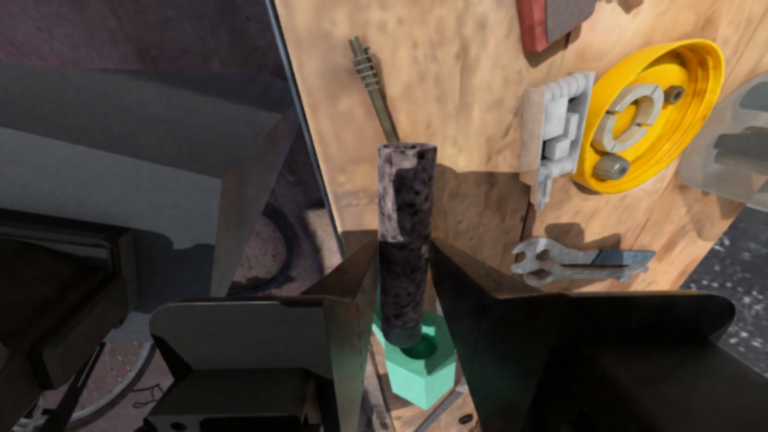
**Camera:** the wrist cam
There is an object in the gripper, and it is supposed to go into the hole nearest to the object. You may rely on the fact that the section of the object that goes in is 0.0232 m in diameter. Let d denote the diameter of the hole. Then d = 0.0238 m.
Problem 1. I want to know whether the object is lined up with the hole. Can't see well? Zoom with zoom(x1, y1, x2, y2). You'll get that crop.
zoom(300, 190, 500, 390)
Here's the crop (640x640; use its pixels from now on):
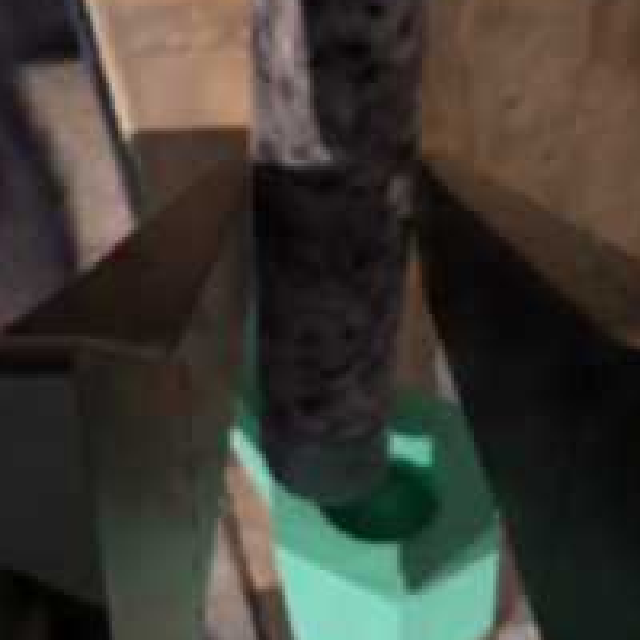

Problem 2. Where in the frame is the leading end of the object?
(324, 449)

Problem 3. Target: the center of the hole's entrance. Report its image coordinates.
(375, 470)

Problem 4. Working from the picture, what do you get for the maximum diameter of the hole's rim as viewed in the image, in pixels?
141 px

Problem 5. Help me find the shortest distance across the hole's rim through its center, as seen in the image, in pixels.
132 px

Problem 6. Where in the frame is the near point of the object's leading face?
(330, 509)

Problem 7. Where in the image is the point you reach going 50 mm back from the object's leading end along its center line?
(330, 207)

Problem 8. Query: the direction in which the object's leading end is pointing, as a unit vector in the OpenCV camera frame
[0.01, 0.91, 0.41]

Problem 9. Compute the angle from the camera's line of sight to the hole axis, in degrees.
30°

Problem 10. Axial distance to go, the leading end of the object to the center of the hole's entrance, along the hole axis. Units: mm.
2.3 mm

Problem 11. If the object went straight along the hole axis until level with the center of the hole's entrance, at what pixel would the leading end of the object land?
(325, 456)

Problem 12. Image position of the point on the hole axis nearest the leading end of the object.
(374, 463)

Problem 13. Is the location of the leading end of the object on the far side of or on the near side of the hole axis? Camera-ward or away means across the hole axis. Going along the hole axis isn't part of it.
far side

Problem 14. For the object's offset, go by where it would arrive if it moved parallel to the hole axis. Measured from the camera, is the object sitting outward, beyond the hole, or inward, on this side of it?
Outward

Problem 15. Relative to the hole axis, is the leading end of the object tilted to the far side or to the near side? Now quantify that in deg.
near side, 8°

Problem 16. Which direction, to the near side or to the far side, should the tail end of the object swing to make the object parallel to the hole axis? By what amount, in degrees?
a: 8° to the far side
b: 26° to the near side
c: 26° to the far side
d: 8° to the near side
d

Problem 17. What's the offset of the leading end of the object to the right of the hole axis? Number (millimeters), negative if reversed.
-8.3

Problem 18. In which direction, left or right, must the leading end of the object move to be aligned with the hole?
right

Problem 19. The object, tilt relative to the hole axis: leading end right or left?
left

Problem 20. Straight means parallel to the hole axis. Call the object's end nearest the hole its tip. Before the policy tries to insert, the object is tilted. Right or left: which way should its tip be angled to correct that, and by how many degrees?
Right, 6 degrees
